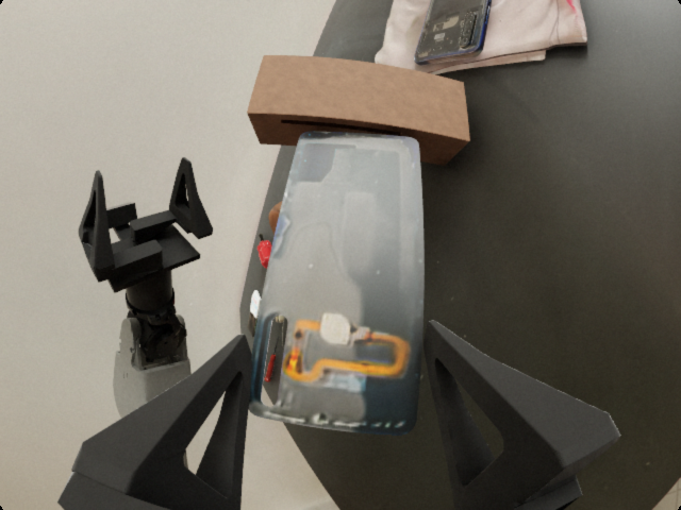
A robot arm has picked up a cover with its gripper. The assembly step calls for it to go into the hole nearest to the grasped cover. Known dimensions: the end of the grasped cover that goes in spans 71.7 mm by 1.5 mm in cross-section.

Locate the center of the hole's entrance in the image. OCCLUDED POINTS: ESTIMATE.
(341, 126)

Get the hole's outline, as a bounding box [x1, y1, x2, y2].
[281, 119, 402, 135]

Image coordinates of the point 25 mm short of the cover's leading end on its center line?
(356, 162)

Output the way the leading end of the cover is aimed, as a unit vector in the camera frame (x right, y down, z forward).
[0.09, -0.91, 0.41]

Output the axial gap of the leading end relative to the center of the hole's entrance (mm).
3.8 mm

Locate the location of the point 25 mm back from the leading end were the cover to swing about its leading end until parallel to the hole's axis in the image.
(355, 169)

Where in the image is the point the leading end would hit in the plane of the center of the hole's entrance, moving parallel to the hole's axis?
(359, 127)

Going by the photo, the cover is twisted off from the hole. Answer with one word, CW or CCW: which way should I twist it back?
CW

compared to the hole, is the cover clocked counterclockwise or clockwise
counterclockwise

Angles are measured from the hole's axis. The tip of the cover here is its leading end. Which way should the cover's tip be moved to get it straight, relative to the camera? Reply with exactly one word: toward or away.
toward

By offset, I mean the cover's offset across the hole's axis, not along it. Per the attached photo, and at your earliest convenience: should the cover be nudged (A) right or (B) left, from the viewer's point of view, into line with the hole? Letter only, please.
B

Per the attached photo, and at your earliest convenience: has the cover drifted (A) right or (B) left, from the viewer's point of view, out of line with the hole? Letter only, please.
A
